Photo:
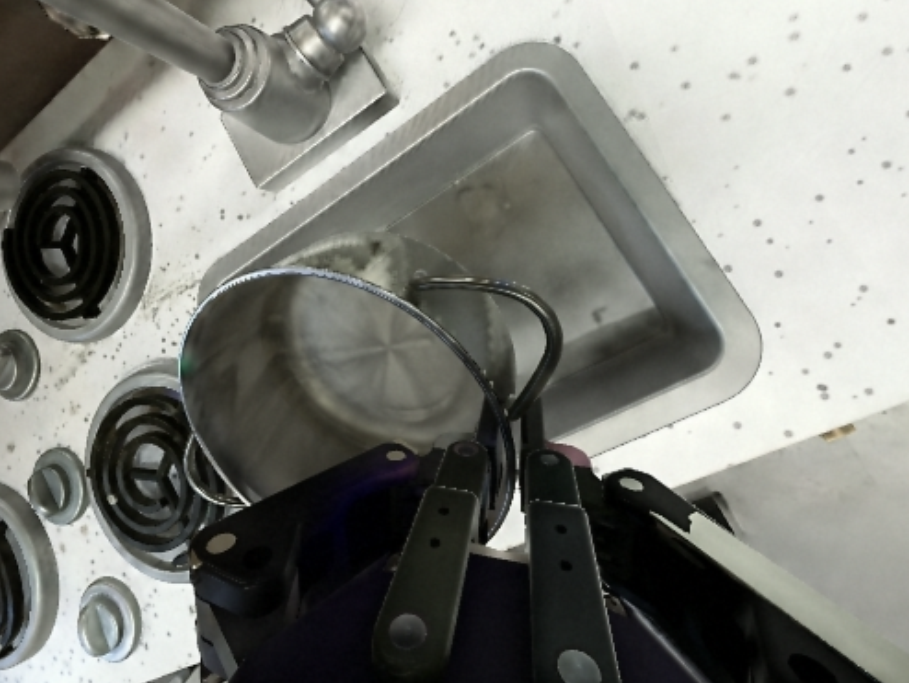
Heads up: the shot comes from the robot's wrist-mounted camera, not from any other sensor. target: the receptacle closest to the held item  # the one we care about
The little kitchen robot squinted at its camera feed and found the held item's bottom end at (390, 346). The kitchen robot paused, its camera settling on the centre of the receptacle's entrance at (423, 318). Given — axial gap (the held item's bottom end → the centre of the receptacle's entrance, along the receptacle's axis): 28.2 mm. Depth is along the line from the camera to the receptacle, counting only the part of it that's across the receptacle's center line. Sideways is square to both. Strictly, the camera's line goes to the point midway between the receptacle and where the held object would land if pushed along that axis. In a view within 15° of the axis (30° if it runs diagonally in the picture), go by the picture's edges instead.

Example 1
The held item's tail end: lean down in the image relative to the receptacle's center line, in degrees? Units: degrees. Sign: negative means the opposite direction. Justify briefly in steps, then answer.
Leading end at (390, 346)
50 mm back along its center line: (343, 416)
If it were straight, that would be at (341, 371)
The difference has a component of 42.2 px down in the image
At about 2.76 px/mm, that's 42.2 / 2.76 = 15.3 mm
Its tail end leans asin(15.3 / 50) = 18° that way, so its leading end points up in the image
Answer: 18
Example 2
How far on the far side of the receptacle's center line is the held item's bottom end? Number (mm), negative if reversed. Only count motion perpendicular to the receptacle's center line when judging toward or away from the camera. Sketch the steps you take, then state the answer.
Leading end at (390, 346), receptacle at (423, 318)
Gap along the axis ≈ 28.2 mm
Pushed straight in, it lands at (409, 336)
Its miss has a component of 20.6 px away from the camera
Scale that way ≈ 1.81 px/mm
Offset = 20.6 / 1.81 = 11.4 mm
Answer: 11.4
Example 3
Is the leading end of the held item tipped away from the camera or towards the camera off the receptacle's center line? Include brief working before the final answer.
Leading end at (390, 346)
50 mm back along its center line: (343, 416)
If it were straight, that would be at (341, 371)
The difference has a component of 20.7 px away from the camera
At about 2.39 px/mm, that's 20.7 / 2.39 = 8.7 mm
Its tail end leans asin(8.7 / 50) = 10° that way, so its leading end points towards the camera
Answer: towards
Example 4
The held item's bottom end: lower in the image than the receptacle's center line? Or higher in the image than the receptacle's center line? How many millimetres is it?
lower, 5.1 mm
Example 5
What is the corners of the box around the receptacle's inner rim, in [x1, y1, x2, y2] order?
[208, 57, 739, 540]
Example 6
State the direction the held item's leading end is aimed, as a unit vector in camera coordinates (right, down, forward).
[0.33, -0.36, 0.87]
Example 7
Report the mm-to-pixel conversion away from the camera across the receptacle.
1.8
